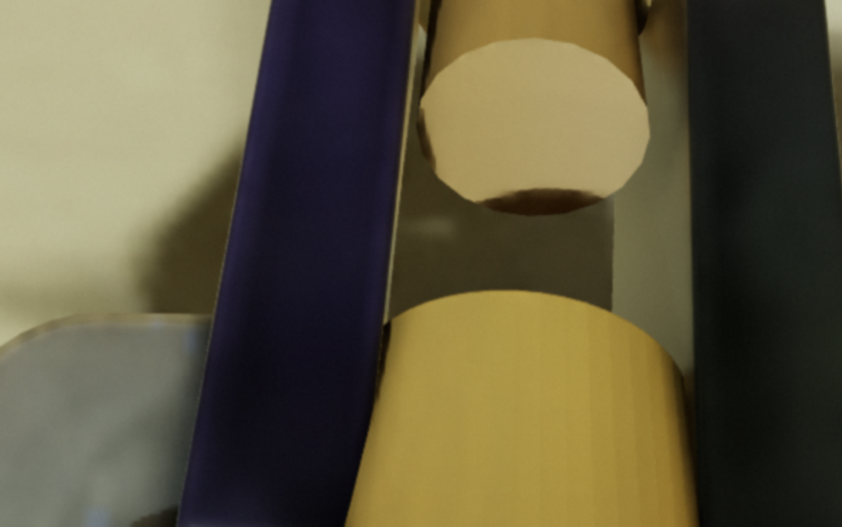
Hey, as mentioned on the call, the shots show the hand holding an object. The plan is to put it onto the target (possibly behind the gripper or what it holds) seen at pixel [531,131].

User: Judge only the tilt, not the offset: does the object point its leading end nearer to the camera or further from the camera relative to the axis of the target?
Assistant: Nearer
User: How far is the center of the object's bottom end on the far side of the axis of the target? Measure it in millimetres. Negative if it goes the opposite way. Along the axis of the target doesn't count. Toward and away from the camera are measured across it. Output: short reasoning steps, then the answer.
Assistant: Leading end at (516, 394), target at (531, 131)
Gap along the axis ≈ 11.0 mm
Pushed straight on, it lands at (519, 224)
Its miss has a component of 93.7 px further from the camera
Scale that way ≈ 14.52 px/mm
Offset = 93.7 / 14.52 = 6.5 mm
Final answer: 6.5
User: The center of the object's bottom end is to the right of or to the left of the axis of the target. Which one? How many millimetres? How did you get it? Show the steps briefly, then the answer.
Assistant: Leading end at (516, 394), target at (531, 131)
Gap along the axis ≈ 11.0 mm
Pushed straight on, it lands at (519, 224)
Its miss has a component of 11.8 px to the left
Scale that way ≈ 19.53 px/mm
Offset = 11.8 / 19.53 = 0.6 mm
Final answer: Left, 0.6 mm
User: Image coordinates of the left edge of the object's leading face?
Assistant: (351, 384)
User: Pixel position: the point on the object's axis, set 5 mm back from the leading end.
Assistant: (514, 494)
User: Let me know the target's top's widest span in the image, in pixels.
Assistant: 231 px
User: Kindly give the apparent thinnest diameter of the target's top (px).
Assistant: 174 px
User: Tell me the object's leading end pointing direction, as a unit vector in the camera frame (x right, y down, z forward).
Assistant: [0.13, -0.58, 0.80]
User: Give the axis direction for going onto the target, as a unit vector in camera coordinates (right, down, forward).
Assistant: [0.12, -0.54, 0.83]
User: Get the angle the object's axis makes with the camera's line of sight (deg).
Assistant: 54 degrees
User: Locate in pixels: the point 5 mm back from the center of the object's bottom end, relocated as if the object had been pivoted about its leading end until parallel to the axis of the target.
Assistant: (515, 490)
